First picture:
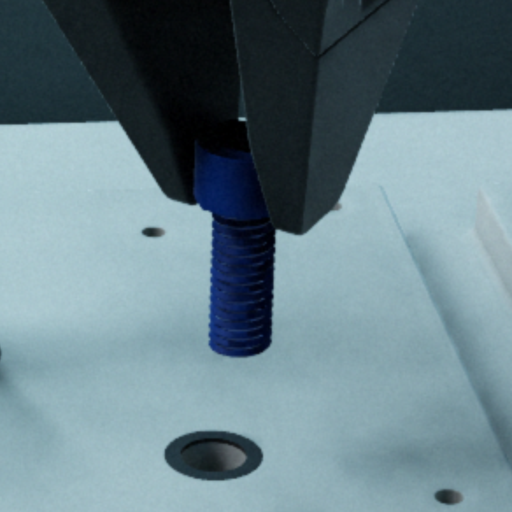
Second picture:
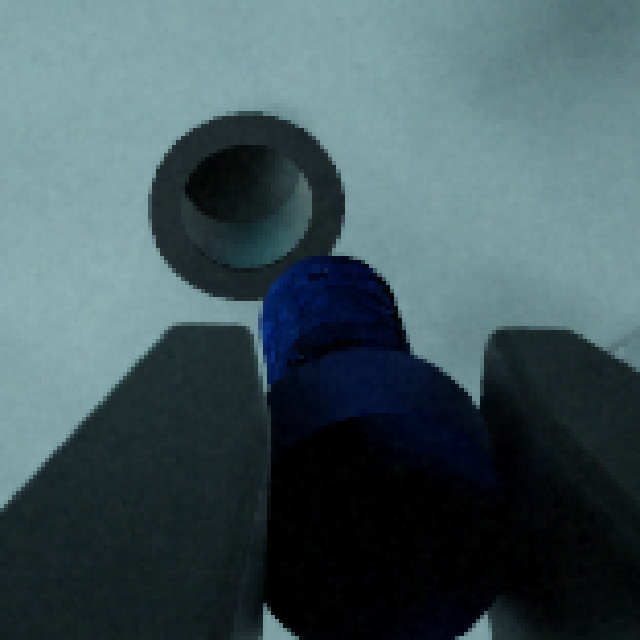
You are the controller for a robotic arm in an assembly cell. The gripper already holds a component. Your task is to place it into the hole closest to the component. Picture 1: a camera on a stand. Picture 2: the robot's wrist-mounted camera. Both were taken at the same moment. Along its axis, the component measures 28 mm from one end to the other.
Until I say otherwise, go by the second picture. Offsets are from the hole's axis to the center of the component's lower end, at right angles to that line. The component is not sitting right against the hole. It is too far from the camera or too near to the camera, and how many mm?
Too far from the camera, by 1.5 mm.
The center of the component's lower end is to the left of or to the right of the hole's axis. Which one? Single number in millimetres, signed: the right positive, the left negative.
3.6
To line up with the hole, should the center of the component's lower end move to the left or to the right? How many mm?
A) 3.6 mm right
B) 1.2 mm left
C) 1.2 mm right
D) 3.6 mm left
D
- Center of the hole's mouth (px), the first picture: (213, 454)
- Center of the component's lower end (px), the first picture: (239, 343)
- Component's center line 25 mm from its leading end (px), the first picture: (246, 164)
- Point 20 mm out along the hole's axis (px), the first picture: (217, 320)
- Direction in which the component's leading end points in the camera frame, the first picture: [-0.02, 0.87, 0.49]
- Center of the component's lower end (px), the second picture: (327, 316)
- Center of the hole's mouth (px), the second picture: (246, 208)
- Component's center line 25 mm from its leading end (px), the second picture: (374, 508)
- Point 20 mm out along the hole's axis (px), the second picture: (264, 316)
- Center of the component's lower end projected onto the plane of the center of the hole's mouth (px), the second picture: (303, 218)
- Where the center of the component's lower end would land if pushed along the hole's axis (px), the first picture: (235, 465)
